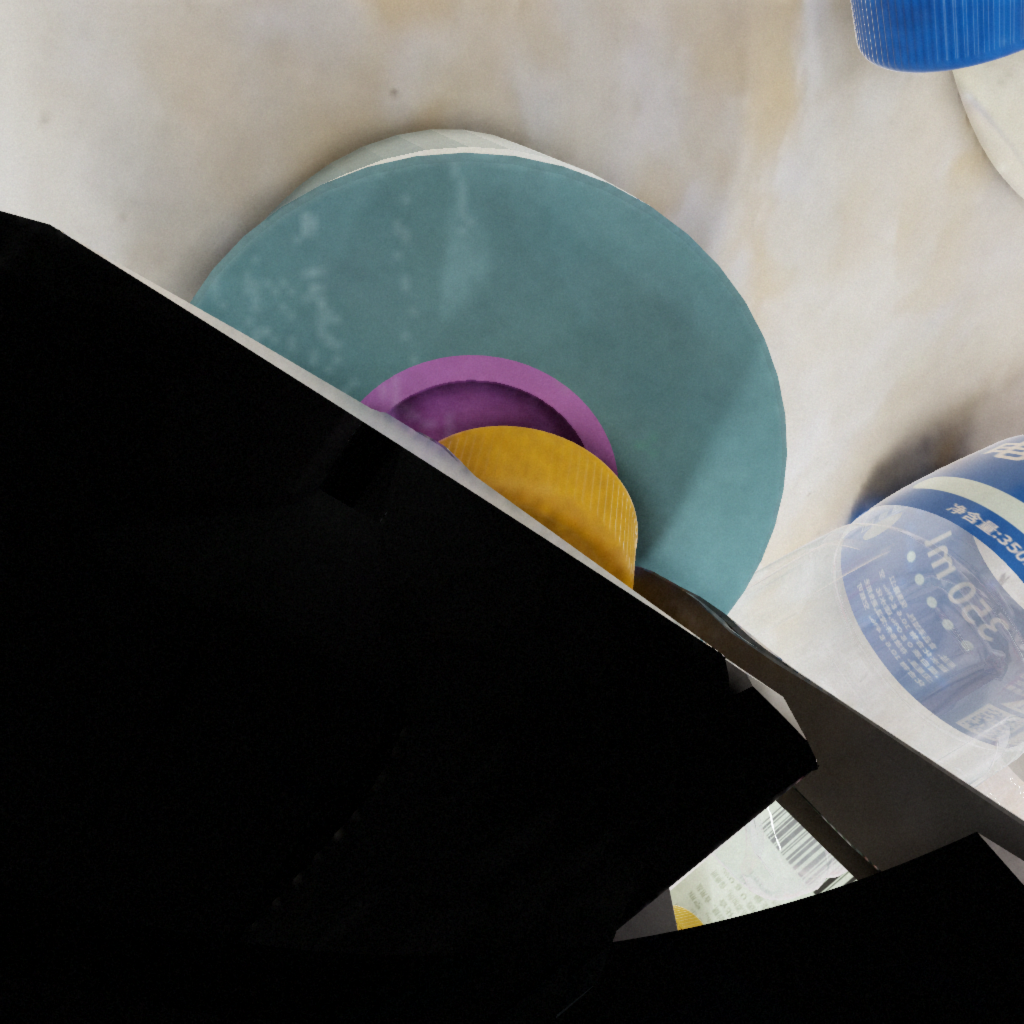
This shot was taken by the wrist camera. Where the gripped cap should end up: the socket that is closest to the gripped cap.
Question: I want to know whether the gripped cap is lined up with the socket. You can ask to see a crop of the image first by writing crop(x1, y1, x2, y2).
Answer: crop(240, 170, 770, 700)
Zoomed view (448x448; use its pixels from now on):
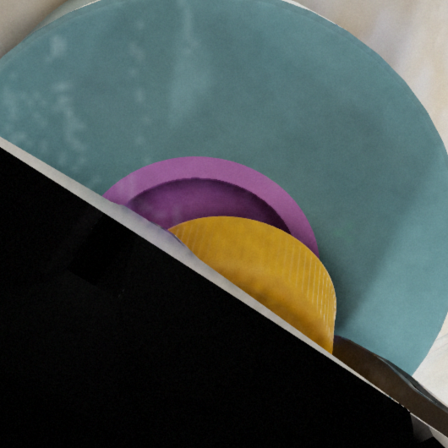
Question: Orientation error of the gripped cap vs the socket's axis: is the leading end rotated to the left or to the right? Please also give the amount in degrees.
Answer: 10° right
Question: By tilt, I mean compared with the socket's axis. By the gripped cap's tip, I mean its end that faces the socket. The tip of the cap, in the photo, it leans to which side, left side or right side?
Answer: right
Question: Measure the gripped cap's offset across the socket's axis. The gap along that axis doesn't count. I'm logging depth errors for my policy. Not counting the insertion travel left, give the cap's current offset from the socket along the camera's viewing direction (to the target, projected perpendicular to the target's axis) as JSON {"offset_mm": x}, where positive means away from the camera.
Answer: {"offset_mm": 1.6}
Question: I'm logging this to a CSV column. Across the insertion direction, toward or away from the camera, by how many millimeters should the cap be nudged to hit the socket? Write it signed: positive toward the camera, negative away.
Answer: 1.6
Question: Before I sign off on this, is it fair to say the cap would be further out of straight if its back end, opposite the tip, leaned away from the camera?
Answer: Yes
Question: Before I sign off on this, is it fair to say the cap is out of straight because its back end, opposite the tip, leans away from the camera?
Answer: Yes
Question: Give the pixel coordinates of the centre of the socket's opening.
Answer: (197, 276)
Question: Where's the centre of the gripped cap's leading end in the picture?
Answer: (232, 301)
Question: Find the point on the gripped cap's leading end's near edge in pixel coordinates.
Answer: (228, 215)
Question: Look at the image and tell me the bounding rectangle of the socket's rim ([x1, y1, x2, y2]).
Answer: [94, 178, 298, 362]
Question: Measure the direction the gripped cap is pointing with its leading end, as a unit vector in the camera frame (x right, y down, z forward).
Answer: [0.14, -0.63, 0.76]
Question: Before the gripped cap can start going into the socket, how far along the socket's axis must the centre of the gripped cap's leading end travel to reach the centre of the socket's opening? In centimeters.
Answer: 0.52 cm
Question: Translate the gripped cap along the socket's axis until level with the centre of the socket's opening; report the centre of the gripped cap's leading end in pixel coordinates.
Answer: (231, 285)
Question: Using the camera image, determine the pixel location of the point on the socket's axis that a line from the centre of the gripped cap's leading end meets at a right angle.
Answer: (197, 292)
